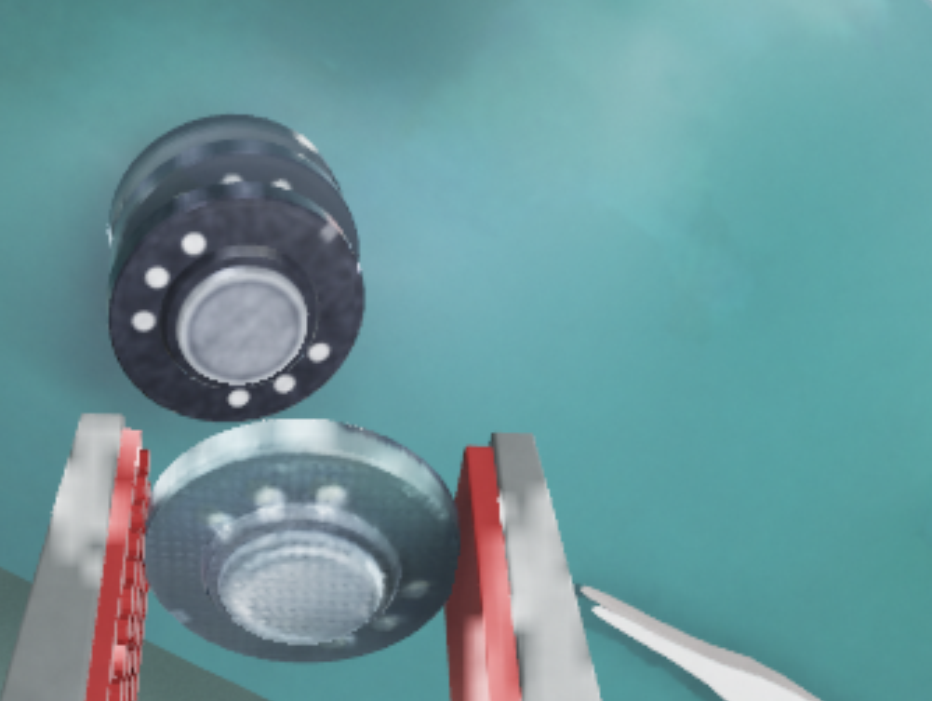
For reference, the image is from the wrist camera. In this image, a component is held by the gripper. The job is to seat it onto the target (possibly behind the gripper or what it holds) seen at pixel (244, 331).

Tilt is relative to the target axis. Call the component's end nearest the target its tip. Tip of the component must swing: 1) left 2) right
1
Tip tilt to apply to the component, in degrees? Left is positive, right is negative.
+14°
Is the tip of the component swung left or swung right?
It's swung right.
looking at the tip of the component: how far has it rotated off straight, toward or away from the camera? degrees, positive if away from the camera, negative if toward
-6°
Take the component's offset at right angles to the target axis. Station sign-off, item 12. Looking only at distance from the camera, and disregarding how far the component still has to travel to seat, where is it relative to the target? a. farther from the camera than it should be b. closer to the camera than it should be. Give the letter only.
a
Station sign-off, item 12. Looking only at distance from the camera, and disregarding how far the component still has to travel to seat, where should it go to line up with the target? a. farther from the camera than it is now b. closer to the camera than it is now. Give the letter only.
b
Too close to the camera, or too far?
Too far.
